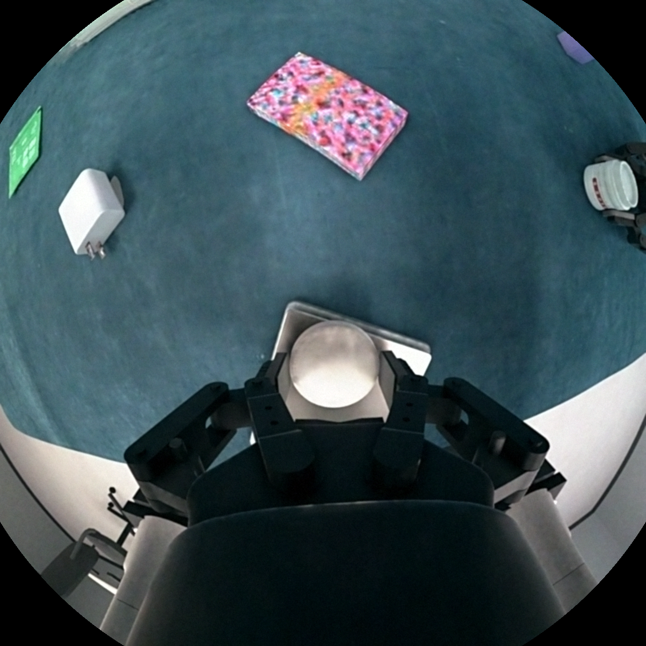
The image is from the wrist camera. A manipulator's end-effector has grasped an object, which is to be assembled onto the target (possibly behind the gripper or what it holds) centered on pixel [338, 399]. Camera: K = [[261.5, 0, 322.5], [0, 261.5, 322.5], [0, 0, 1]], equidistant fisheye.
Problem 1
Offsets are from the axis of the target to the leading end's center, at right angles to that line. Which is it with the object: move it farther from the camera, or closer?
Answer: Move it farther from the camera, 28.4 mm.
